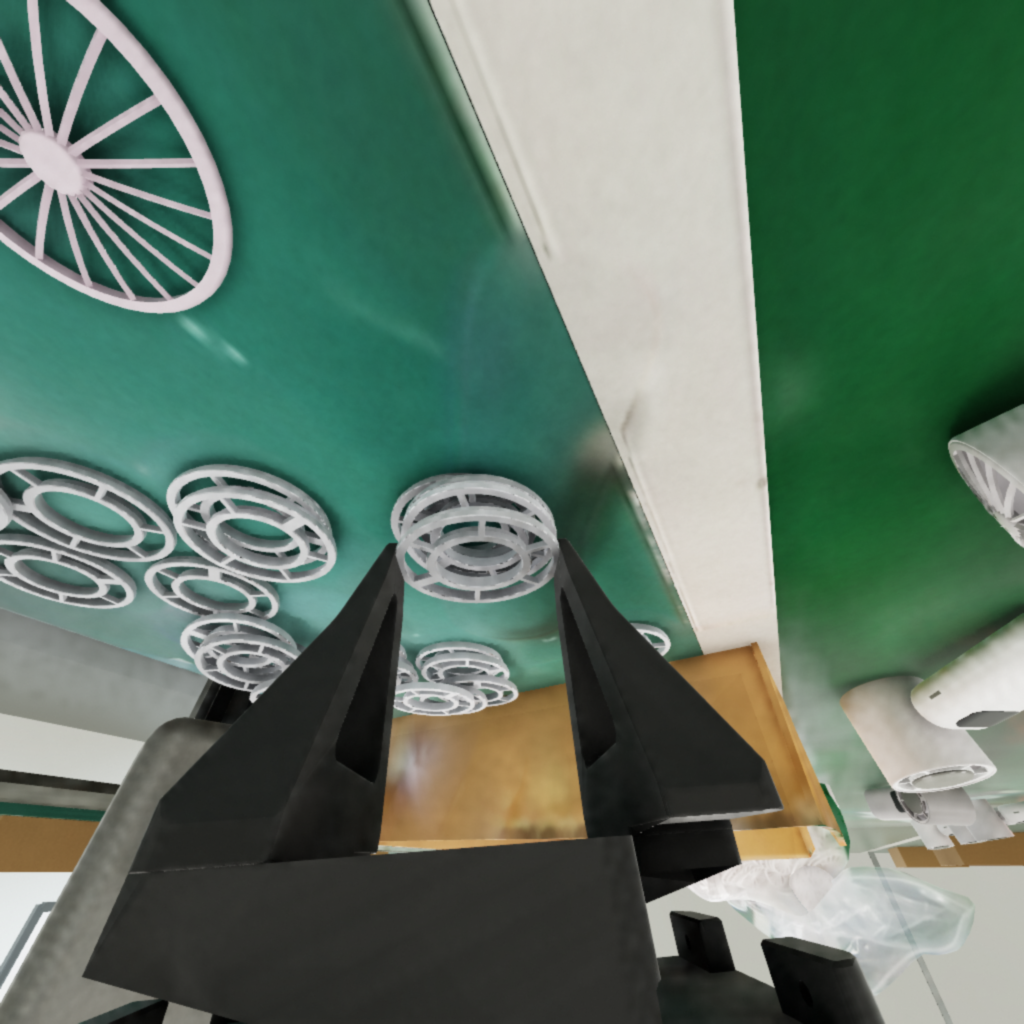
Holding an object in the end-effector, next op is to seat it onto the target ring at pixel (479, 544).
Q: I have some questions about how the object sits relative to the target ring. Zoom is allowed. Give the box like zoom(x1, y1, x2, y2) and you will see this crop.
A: zoom(350, 410, 660, 720)
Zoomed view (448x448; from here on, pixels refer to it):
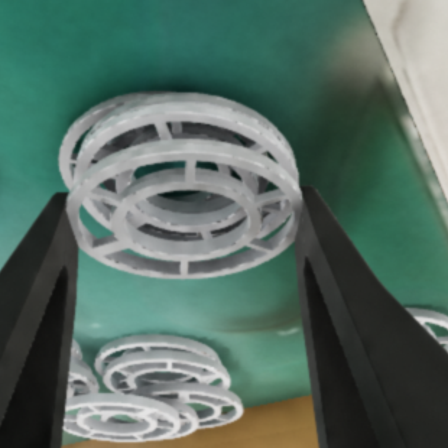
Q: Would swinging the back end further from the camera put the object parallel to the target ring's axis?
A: no
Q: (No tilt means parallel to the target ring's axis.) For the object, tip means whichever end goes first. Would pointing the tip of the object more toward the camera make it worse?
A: Yes
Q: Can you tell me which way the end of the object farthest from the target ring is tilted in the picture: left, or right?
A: Right
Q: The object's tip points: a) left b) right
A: a
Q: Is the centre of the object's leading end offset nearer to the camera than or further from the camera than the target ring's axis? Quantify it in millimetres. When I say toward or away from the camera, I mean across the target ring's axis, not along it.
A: 2 mm nearer
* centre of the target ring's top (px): (187, 194)
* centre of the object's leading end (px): (187, 209)
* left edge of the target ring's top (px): (72, 186)
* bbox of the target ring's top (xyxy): [73, 114, 299, 253]
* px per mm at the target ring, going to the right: 4.3
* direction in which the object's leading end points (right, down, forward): [-0.05, -0.78, 0.62]
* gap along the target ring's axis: 6 mm
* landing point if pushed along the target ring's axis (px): (188, 188)
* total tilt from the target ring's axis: 5°
